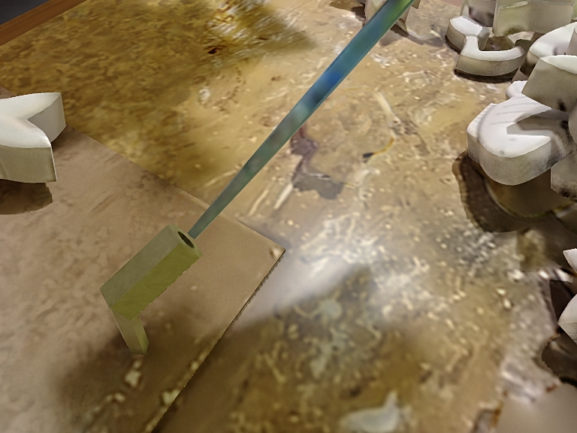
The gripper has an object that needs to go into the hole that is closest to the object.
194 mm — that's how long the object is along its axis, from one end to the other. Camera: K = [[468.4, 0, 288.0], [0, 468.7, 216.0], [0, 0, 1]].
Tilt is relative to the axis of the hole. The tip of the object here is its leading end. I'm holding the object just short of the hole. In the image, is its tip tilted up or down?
Down
